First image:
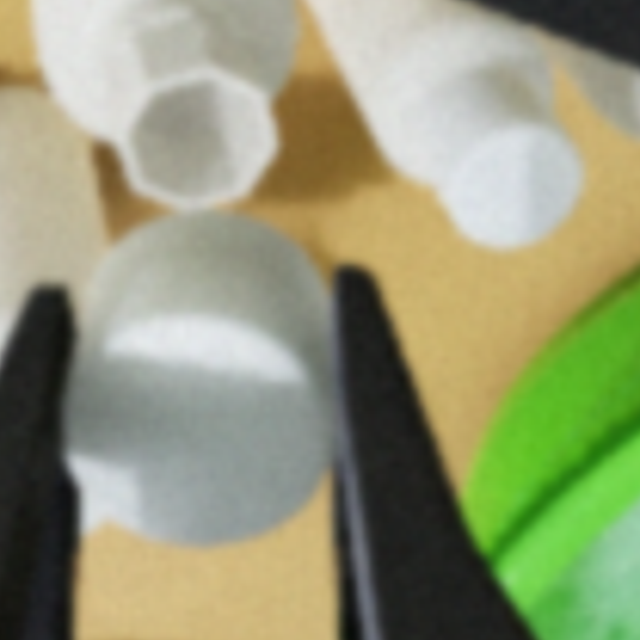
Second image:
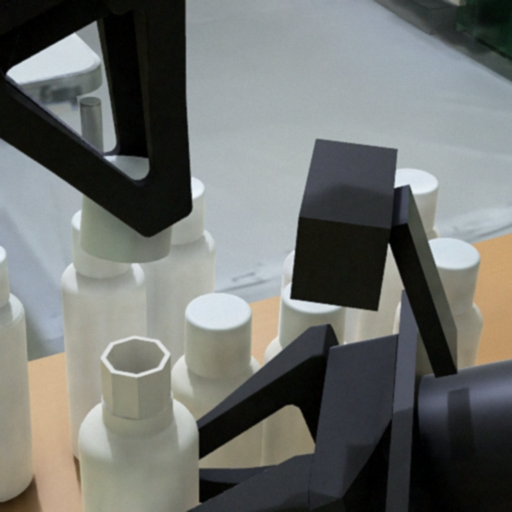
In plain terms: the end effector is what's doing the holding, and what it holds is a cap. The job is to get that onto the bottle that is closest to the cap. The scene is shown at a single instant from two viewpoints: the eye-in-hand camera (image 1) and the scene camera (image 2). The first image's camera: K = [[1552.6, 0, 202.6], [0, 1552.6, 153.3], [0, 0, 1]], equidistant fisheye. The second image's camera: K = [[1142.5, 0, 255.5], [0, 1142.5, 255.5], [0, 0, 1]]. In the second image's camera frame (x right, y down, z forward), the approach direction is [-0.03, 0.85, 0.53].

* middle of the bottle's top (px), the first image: [198, 141]
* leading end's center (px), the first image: [207, 321]
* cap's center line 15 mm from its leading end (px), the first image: [201, 396]
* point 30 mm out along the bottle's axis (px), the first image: [238, 281]
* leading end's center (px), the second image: [124, 247]
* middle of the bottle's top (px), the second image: [135, 356]
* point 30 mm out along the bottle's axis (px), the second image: [132, 268]
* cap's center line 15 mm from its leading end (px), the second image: [129, 195]
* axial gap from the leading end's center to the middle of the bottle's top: 35 mm
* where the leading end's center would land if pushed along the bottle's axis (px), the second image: [128, 348]
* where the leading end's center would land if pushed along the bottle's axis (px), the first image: [166, 153]
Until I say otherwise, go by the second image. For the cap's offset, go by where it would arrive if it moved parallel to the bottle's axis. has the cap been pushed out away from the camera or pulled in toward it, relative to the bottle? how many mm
pushed out away from the camera, 4 mm
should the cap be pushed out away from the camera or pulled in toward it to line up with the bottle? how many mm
pulled in toward the camera, 4 mm
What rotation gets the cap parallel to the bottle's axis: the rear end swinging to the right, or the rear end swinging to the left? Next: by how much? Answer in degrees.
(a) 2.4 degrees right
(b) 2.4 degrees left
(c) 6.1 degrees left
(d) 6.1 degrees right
c
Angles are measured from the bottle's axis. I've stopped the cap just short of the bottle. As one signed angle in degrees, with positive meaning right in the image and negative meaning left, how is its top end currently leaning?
6.1°
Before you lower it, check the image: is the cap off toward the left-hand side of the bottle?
Yes
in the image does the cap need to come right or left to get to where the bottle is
right
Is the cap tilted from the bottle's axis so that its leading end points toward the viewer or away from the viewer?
toward
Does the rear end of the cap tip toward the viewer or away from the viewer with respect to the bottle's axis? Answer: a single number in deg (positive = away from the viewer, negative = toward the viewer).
11.7
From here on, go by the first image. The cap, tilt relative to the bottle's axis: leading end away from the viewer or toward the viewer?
away
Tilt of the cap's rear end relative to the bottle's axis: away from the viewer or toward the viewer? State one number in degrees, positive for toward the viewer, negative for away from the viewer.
10.2
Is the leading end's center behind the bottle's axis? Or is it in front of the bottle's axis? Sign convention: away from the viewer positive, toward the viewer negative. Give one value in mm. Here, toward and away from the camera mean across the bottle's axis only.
0
